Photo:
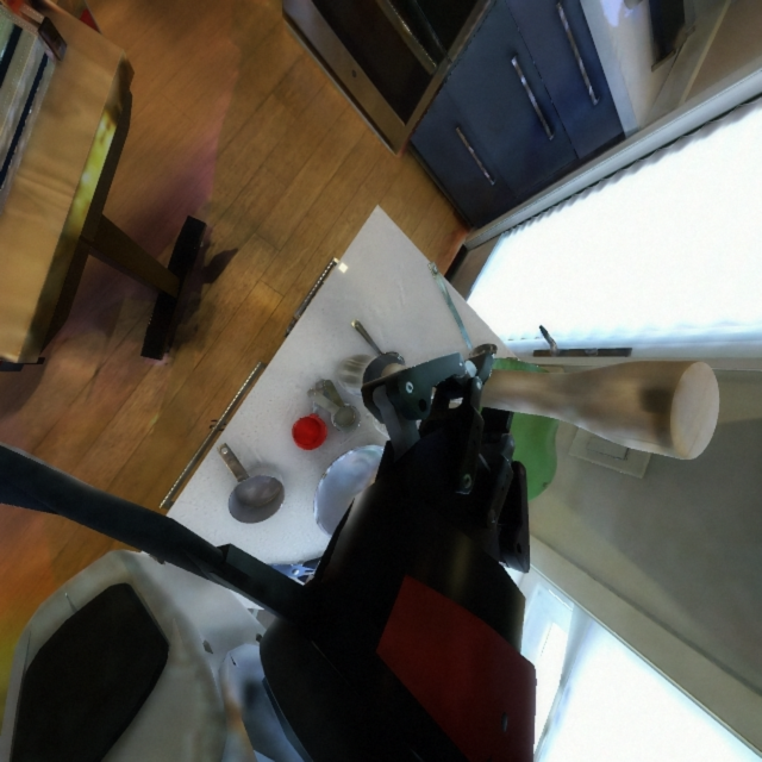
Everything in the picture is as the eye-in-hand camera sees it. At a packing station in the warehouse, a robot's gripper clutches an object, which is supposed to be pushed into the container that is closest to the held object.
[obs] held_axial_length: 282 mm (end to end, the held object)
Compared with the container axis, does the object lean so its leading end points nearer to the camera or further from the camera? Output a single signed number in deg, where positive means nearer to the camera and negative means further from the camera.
-6

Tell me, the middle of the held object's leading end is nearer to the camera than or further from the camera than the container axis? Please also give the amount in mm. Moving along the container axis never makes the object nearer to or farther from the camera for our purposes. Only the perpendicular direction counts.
7.5 mm further

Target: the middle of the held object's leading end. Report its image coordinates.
(393, 377)

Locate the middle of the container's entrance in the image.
(387, 381)

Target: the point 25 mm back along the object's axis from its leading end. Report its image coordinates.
(400, 378)

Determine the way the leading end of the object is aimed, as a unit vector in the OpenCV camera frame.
[-0.34, -0.06, 0.94]

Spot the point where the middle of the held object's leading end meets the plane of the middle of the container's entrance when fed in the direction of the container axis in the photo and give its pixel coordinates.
(392, 377)

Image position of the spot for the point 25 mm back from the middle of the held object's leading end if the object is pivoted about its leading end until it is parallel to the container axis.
(402, 378)
